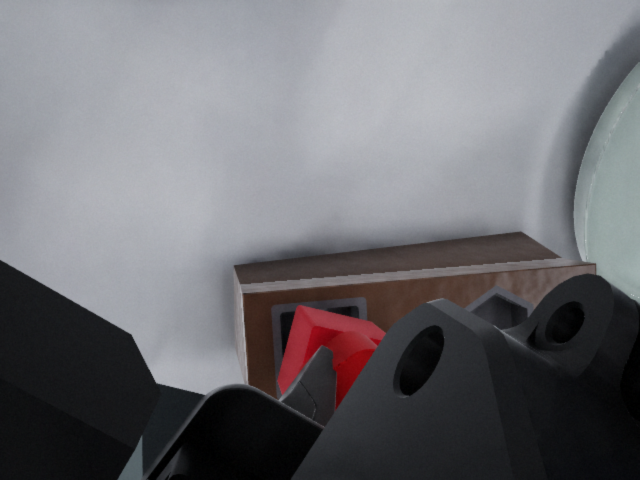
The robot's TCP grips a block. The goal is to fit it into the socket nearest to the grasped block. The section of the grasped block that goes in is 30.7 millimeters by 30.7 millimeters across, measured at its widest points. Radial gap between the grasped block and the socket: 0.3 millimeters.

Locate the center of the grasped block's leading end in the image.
(325, 352)
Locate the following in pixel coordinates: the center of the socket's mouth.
(321, 348)
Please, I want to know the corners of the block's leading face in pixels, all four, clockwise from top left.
(297, 304), (373, 322), (353, 398), (276, 383)
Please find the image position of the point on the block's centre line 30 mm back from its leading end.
(342, 376)
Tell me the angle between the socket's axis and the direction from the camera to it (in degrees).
17.7°
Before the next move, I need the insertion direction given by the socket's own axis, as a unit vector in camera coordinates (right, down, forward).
[-0.17, -0.06, 0.98]
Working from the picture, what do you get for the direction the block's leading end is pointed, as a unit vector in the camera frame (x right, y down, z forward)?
[-0.18, -0.07, 0.98]
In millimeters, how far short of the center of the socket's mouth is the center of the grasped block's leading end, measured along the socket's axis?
8.2 mm
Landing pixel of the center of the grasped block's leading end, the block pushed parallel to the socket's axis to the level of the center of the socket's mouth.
(321, 346)
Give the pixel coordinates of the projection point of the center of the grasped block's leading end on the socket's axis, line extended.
(325, 353)
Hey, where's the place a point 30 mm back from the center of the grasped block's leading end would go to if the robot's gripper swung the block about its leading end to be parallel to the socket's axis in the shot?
(342, 375)
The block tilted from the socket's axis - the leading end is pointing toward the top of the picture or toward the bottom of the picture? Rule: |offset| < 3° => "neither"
neither
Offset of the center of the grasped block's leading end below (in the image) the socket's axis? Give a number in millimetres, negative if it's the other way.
-0.6
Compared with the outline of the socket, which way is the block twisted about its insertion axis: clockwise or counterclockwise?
It's twisted clockwise.
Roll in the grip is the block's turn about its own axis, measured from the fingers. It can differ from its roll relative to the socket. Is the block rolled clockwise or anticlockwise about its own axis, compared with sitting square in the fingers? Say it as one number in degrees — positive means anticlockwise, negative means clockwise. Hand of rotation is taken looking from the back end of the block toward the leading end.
18.3
